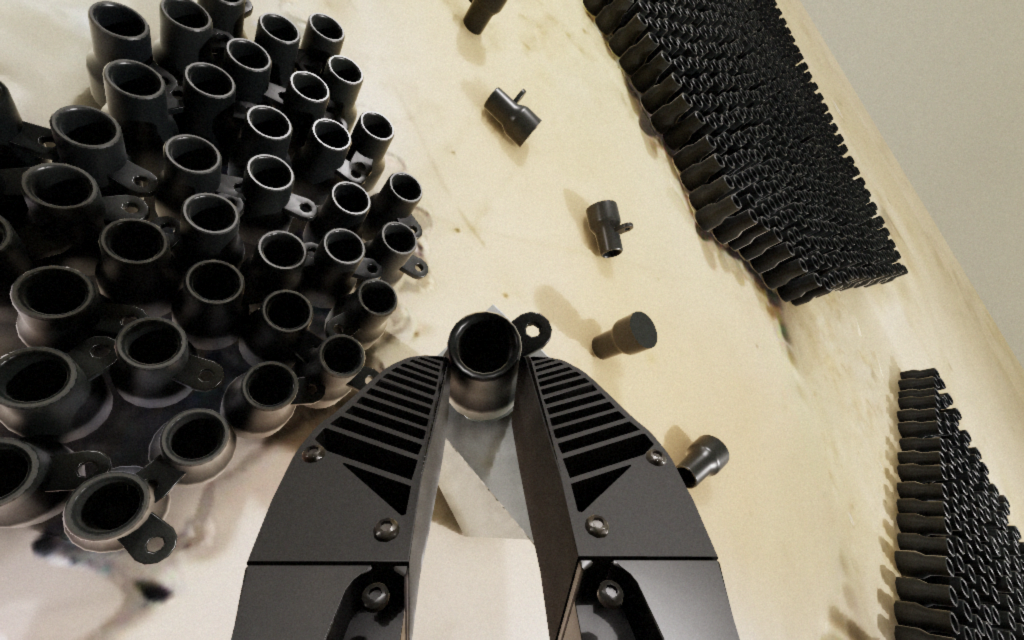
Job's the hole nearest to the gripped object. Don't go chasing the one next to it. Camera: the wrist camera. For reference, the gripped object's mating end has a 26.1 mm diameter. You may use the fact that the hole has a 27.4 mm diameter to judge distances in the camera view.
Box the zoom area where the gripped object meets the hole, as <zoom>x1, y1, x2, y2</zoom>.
<zoom>340, 300, 510, 470</zoom>
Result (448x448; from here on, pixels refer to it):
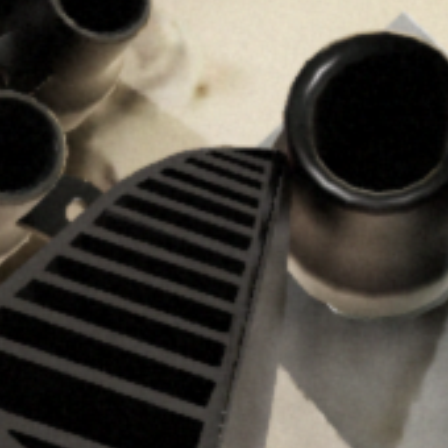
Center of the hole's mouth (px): (386, 215)
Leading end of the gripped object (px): (377, 212)
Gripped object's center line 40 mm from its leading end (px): (381, 121)
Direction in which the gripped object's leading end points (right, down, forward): [-0.07, 0.34, 0.94]
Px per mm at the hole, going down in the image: 7.5
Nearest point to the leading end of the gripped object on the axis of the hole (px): (379, 207)
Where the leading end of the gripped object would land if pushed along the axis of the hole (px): (384, 220)

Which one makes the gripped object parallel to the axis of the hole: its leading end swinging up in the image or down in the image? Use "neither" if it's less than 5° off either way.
neither

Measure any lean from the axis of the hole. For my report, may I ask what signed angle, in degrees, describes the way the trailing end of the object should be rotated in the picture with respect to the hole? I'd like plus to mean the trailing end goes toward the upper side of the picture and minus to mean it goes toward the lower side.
+3°

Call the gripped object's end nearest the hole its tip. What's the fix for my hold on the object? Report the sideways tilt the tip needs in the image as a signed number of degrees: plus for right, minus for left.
14°

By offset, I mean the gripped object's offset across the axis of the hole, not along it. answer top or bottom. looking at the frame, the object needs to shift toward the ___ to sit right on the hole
top

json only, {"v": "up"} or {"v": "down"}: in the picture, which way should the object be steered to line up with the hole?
{"v": "up"}
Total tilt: 14°
